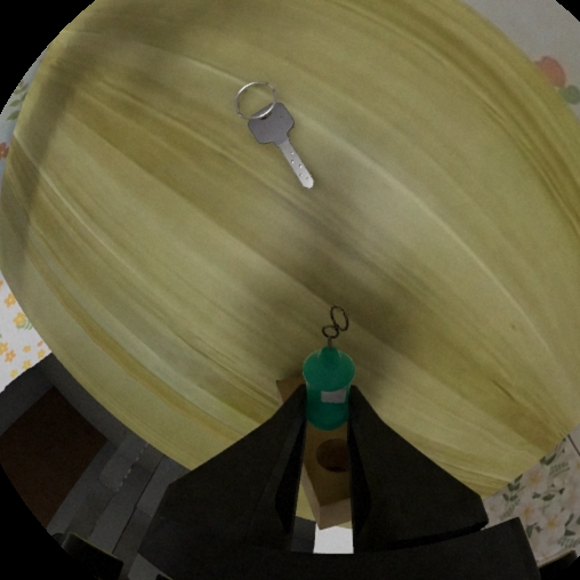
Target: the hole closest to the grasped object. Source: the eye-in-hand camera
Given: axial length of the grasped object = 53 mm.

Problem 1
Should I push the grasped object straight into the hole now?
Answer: Not yet. Tilt the grasped object's back end 15 deg away from the camera, pivoting on its leading end. Shift the grasped object 6.6 mm right. Then guide it straight in.
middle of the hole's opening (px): [338, 455]
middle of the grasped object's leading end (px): [327, 411]
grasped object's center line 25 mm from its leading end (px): [328, 378]
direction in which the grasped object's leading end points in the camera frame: [-0.01, 0.83, 0.55]
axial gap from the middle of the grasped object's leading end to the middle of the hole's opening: 34.8 mm
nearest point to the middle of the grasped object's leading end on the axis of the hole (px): [342, 411]
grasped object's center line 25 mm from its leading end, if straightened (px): [329, 365]
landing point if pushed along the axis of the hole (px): [325, 455]
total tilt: 15 deg
